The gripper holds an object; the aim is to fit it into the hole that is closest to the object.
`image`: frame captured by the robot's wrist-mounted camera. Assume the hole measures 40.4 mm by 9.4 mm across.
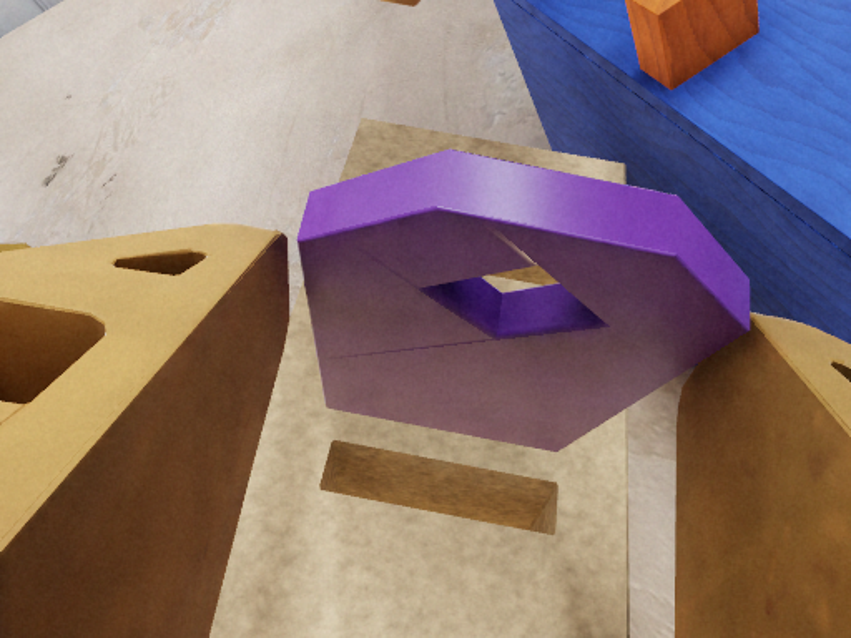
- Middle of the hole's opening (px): (440, 486)
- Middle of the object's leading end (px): (444, 414)
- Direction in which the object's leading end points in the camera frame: [-0.10, 0.36, 0.93]
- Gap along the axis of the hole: 18.7 mm
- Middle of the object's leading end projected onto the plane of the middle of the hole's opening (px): (433, 464)
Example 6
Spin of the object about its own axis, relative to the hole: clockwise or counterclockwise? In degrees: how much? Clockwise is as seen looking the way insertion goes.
Counterclockwise, 1°
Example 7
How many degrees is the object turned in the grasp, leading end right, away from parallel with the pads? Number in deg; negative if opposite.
-2
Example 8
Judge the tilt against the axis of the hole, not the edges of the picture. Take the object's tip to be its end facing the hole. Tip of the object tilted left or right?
Left
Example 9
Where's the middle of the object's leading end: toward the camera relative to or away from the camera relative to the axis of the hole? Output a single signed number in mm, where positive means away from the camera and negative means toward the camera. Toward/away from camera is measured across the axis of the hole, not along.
3.6
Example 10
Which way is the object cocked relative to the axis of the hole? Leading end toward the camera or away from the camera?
Away
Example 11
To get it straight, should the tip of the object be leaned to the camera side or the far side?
Lean it 14° to the camera side.
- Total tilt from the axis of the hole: 14°
